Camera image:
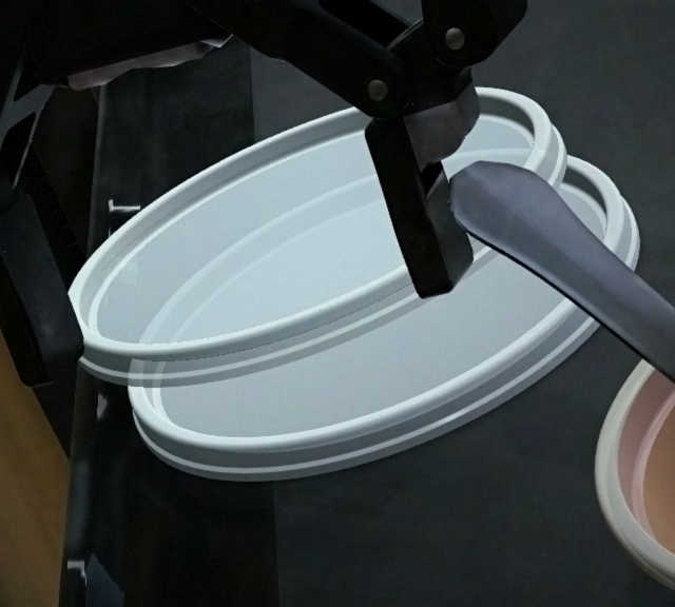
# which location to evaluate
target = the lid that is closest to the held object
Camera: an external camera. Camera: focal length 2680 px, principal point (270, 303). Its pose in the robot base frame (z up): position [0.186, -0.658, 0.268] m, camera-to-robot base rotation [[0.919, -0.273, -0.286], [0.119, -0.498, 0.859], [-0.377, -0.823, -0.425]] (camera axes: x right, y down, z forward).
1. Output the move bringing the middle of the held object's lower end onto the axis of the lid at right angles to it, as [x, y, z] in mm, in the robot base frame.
[11.1, -12.9, 0.0]
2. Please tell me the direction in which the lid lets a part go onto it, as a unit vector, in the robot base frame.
[0.00, 0.00, -1.00]
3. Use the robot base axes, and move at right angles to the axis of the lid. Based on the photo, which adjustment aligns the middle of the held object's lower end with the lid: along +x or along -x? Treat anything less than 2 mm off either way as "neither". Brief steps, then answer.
Move right ≈ 7.0 mm, along [0.96, 0.28, 0.00]
Move to the far side ≈ -15.5 mm, along [-0.28, 0.96, 0.00]
x: 7.0 × 0.96 + -15.5 × -0.28 = 11.1 mm
Final answer: +x
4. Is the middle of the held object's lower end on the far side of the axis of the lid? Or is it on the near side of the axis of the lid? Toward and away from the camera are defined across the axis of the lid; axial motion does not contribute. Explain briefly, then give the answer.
Lower end at (315, 242), lid at (369, 287)
Gap along the axis ≈ 8.3 mm
Pushed straight on, it lands at (329, 273)
Its miss has a component of 29.5 px to the far side
Scale that way ≈ 1.9 px/mm
Offset = 29.5 / 1.9 = 15.5 mm
Final answer: Far side
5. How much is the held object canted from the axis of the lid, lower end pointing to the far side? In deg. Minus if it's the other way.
-4
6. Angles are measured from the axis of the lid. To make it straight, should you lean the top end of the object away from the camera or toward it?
toward
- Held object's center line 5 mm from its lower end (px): (307, 223)
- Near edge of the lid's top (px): (422, 403)
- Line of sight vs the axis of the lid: 64°
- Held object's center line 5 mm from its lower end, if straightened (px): (307, 224)
